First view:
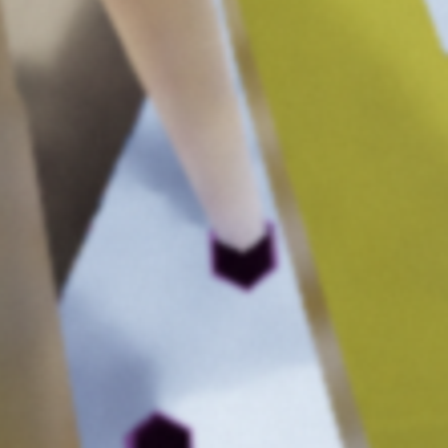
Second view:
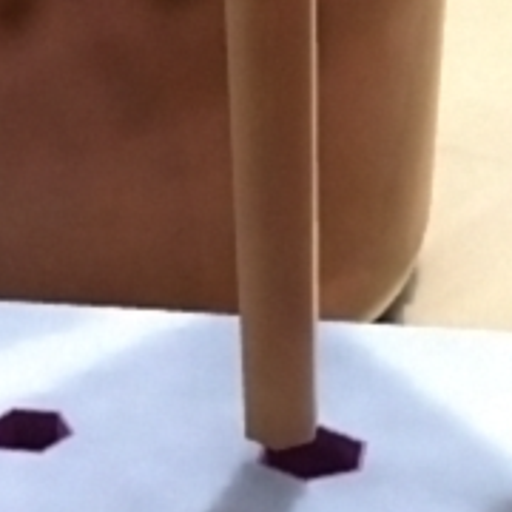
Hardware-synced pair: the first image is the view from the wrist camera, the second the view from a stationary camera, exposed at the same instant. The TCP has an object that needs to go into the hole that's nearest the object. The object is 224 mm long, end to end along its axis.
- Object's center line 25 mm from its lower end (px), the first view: (228, 187)
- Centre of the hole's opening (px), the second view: (312, 452)

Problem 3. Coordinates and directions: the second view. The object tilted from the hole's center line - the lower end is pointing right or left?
Right

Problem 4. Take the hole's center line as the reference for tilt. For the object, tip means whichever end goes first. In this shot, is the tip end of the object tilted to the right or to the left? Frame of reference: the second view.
It's tilted to the right.
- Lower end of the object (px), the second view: (281, 428)
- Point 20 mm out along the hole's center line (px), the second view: (325, 156)

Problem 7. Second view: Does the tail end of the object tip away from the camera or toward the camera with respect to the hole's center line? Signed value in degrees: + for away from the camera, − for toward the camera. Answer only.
-4

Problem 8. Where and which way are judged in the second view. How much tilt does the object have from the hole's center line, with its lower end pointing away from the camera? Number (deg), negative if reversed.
4
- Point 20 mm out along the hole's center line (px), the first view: (244, 240)
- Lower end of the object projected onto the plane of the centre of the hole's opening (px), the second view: (280, 459)
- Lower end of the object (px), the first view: (240, 223)
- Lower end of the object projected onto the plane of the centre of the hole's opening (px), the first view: (240, 224)

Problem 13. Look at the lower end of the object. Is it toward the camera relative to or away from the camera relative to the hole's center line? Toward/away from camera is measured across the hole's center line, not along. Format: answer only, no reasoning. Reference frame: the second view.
Toward

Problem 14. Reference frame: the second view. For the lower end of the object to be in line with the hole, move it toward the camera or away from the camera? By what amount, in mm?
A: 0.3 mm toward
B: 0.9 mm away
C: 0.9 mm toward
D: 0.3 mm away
B
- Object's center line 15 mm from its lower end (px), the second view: (276, 214)
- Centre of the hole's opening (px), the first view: (243, 249)

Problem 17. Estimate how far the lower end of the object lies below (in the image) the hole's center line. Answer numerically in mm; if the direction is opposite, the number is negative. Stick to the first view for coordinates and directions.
-2.1

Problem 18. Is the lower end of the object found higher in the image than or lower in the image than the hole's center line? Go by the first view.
Higher

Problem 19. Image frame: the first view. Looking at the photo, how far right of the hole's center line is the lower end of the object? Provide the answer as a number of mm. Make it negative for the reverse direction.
-0.2
